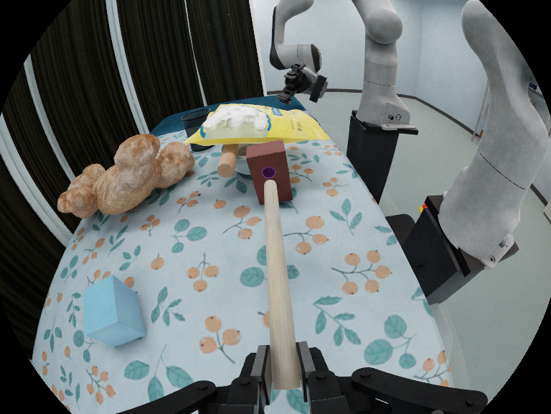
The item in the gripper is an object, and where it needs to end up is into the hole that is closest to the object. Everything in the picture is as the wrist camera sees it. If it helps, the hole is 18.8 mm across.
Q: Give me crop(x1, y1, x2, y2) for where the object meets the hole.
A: crop(230, 140, 330, 240)
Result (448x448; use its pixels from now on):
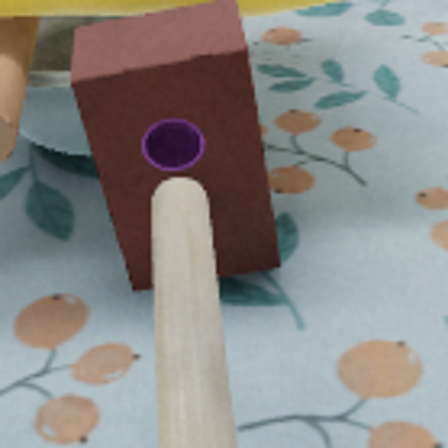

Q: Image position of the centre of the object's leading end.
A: (179, 200)

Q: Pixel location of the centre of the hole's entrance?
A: (173, 145)

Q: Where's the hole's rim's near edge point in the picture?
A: (171, 121)

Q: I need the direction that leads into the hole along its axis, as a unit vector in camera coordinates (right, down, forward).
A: [-0.07, -0.69, 0.72]

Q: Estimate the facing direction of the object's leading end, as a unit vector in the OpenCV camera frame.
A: [-0.06, -0.59, 0.80]

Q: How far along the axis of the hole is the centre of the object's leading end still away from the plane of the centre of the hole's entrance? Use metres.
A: 0.0372 m

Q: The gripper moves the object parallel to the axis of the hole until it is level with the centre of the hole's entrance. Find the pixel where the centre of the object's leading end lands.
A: (174, 133)

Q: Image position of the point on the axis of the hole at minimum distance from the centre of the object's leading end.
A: (178, 212)

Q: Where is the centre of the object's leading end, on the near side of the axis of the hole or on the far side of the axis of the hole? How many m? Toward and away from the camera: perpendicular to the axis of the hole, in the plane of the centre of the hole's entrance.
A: 0.0045 m to the near side

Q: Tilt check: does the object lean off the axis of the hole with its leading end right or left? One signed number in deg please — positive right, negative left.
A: 0.2

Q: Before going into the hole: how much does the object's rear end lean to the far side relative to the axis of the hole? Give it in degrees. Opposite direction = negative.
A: -7.6

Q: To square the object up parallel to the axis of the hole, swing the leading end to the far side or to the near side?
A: near side
